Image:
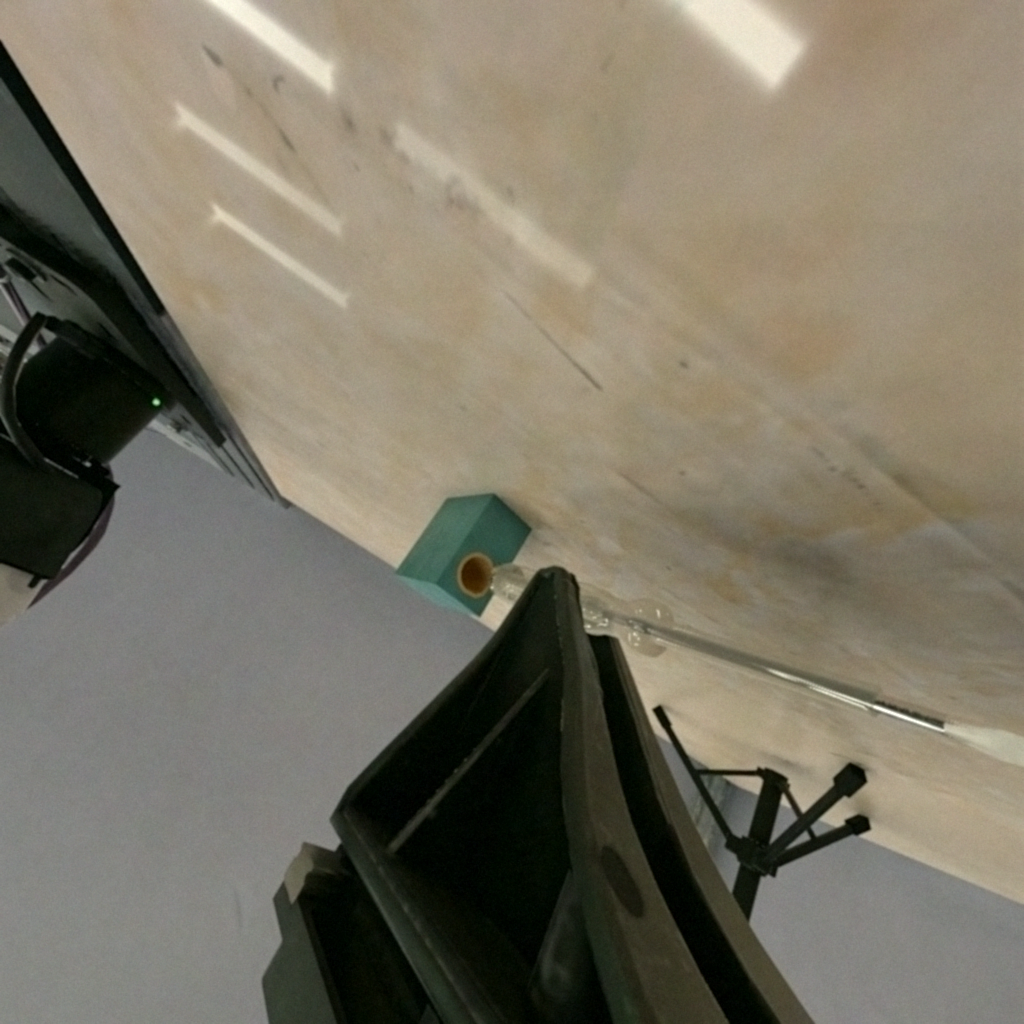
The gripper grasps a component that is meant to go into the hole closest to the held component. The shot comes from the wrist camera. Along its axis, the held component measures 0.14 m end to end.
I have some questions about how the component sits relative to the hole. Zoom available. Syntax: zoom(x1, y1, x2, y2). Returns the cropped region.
zoom(390, 480, 550, 640)
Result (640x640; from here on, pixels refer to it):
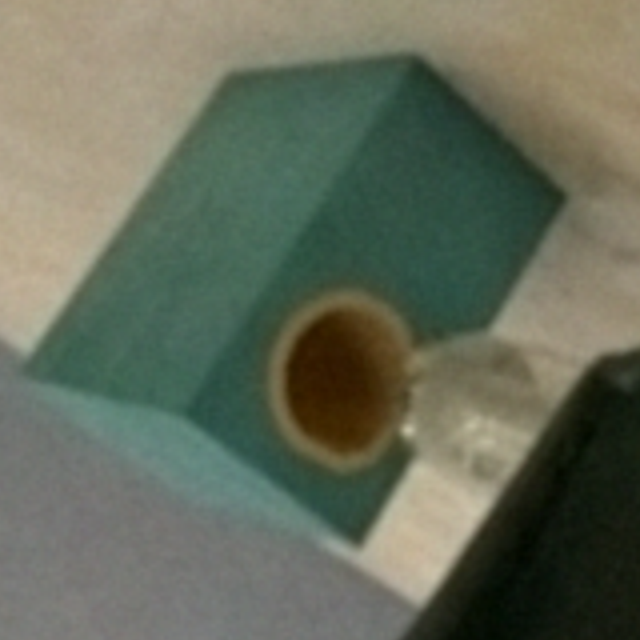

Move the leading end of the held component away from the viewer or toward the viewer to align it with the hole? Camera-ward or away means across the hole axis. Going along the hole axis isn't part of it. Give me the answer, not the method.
Away

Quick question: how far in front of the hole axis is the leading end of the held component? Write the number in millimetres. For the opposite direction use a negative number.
6.4
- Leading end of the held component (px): (445, 398)
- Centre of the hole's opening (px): (345, 381)
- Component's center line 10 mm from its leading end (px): (500, 416)
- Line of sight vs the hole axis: 31 degrees
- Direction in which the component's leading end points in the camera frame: [-0.53, -0.04, 0.85]
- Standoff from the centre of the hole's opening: 28.9 mm
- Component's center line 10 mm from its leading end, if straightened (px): (506, 409)
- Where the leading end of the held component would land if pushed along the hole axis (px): (296, 372)
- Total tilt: 5 degrees
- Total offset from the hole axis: 6.4 mm
